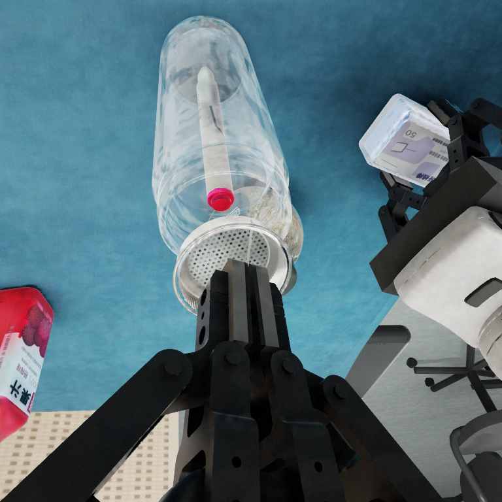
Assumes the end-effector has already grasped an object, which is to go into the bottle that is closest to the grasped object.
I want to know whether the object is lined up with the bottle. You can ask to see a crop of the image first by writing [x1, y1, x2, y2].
[80, 110, 320, 350]
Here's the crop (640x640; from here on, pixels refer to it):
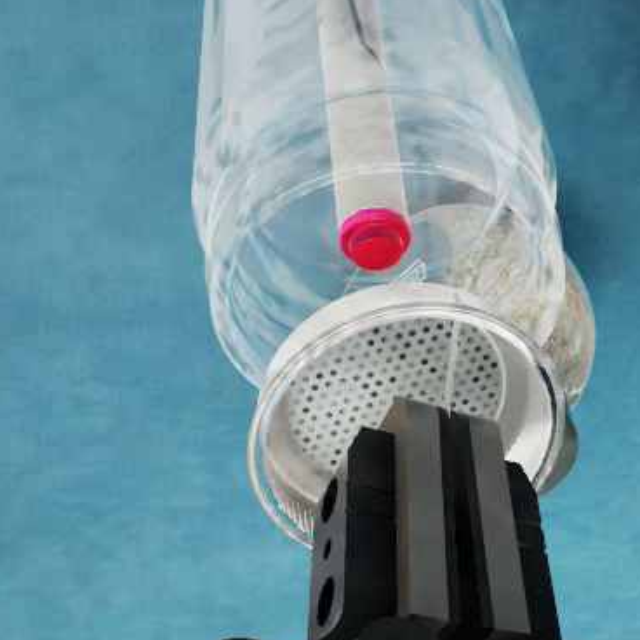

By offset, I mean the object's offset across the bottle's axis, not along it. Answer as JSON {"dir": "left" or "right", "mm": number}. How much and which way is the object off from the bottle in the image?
{"dir": "left", "mm": 1.2}

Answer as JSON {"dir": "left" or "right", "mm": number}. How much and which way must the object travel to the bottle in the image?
{"dir": "right", "mm": 1.2}

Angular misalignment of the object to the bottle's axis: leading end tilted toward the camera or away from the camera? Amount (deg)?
11.6° away

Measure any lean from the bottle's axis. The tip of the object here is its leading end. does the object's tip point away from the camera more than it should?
yes

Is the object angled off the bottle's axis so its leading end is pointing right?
No

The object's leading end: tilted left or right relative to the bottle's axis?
Left

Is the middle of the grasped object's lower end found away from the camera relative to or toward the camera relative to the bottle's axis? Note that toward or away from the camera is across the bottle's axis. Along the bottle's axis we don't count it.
Away

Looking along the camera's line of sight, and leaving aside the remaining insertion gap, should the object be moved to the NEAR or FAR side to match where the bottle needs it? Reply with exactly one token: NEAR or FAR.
NEAR

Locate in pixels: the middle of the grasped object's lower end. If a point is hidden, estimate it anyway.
(395, 397)

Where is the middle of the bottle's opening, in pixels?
(391, 307)

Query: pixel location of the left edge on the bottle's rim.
(230, 328)

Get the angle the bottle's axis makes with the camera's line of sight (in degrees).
42.2

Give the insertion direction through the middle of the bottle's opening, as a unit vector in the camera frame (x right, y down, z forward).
[-0.13, -0.71, 0.69]

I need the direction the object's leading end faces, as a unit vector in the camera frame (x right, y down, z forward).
[-0.23, -0.54, 0.81]

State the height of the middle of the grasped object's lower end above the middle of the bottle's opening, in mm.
9.9

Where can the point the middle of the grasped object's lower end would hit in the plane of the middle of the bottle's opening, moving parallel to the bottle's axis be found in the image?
(390, 356)

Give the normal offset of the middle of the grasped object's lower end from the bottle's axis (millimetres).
11.3
